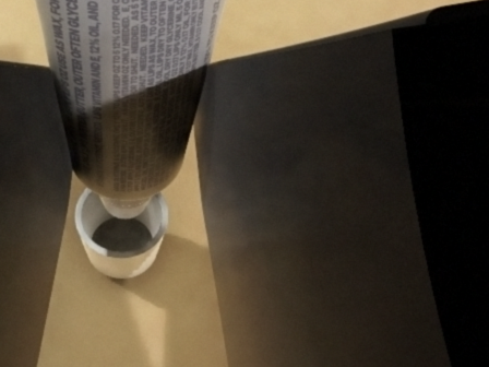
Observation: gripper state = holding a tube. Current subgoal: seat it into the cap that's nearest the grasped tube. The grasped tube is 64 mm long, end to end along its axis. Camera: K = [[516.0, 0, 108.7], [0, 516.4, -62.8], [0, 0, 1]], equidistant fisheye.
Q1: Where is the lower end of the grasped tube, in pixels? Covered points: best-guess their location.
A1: (125, 201)
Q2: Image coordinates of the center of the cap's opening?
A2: (121, 214)
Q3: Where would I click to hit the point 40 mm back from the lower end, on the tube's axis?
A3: (132, 25)
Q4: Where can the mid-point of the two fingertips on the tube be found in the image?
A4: (128, 97)
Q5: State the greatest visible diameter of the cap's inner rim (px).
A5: 80 px
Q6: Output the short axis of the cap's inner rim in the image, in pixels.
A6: 71 px
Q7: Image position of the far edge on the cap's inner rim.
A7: (122, 179)
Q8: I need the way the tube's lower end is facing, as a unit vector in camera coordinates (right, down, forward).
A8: [0.00, 0.83, 0.56]
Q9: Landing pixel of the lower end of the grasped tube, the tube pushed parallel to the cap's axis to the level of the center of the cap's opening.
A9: (124, 204)
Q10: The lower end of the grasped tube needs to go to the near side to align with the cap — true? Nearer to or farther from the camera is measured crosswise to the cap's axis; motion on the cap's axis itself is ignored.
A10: yes
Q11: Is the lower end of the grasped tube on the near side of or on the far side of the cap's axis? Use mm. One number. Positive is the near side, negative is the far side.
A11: -1.9
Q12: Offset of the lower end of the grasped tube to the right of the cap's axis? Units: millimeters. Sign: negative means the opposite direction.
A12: +0.5
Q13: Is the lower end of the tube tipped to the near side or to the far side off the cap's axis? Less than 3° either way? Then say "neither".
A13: near side
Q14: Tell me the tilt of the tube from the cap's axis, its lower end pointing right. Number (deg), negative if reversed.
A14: -1
